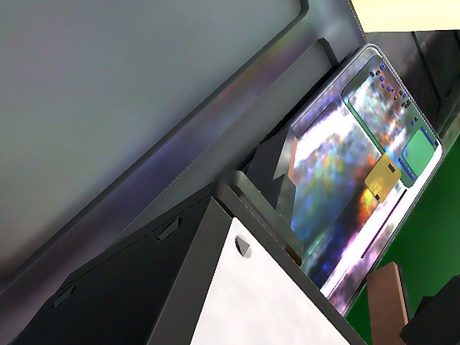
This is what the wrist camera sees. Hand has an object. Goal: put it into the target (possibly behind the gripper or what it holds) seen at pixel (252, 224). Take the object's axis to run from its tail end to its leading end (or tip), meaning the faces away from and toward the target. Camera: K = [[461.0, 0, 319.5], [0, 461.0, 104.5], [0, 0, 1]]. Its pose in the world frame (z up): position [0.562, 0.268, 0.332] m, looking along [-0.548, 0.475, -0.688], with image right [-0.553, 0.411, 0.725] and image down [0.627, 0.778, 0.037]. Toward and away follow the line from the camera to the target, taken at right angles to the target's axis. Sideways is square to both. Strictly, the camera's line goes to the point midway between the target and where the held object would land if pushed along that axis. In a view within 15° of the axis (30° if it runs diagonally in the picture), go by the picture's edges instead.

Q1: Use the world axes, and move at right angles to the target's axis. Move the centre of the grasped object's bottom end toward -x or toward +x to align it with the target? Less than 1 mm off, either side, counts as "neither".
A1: +x
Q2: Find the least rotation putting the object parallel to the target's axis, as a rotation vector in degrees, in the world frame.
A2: [-14, -2, 0]
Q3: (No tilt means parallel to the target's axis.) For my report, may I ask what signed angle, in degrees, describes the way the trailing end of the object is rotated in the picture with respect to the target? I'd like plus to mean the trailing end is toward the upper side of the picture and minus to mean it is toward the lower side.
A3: +6°
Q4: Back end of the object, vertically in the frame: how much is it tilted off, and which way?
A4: 6°, up
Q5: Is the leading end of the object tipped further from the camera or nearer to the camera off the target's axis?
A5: Further
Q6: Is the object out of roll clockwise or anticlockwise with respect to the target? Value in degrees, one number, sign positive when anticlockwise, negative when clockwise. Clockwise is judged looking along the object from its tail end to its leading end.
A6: 0
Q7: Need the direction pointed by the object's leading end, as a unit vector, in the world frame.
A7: [-0.03, 0.25, -0.97]
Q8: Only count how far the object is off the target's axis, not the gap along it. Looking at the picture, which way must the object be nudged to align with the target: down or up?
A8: Down
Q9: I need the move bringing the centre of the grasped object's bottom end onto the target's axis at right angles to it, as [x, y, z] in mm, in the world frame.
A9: [22.5, -13.7, 0.0]
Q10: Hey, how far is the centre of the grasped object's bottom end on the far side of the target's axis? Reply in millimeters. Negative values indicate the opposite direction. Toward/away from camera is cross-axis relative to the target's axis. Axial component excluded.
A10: 23
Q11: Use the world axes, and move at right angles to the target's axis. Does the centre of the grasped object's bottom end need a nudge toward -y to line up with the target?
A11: Yes
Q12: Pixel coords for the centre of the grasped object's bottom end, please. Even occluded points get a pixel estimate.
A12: x=315, y=212
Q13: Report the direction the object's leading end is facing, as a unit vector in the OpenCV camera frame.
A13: [-0.58, 0.14, 0.80]
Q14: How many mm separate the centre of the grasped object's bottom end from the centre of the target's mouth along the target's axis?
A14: 13 mm
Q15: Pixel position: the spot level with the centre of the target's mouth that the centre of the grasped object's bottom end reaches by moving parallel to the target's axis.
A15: x=296, y=206
